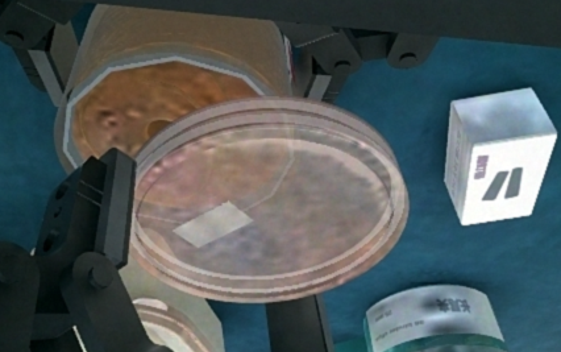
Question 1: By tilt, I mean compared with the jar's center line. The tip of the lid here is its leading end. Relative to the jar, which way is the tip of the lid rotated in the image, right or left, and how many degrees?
Left, 2 degrees

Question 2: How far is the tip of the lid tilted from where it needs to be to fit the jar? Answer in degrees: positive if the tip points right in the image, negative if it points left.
-2°

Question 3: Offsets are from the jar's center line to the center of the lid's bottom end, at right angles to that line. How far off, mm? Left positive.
-28 mm
